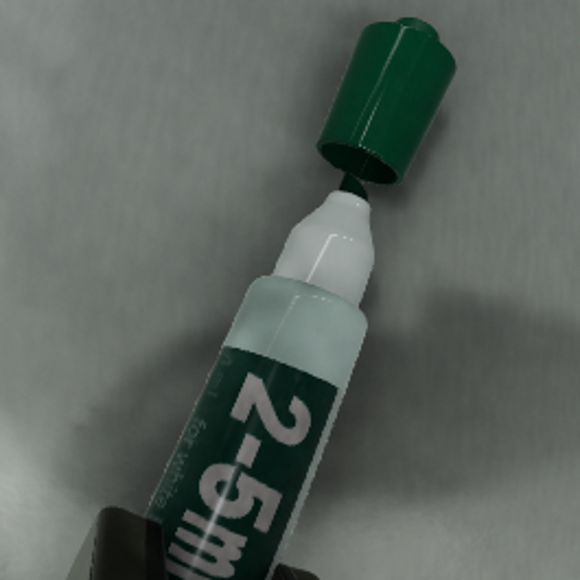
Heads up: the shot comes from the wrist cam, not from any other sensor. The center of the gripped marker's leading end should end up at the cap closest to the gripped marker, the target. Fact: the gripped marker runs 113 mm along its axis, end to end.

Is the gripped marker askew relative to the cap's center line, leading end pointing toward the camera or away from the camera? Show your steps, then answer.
If it were straight, the gripped marker would be seen about 72° from end-on
It's seen about 63° from end-on
Its rear end leans 72 - 63 = 9° toward the camera, so its leading end points away from the camera
So: away
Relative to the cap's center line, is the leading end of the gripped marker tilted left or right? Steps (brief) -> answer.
Leading end at (353, 175)
50 mm back along its center line: (230, 476)
If it were straight, that would be at (216, 464)
The difference has a component of 17.0 px right
At about 7.63 px/mm, that's 17.0 / 7.63 = 2.2 mm
Its rear end leans asin(2.2 / 50) = 3° that way, so its leading end points left
So: left
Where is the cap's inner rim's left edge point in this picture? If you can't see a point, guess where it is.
(320, 147)
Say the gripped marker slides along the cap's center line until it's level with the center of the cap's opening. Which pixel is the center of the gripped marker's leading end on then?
(360, 159)
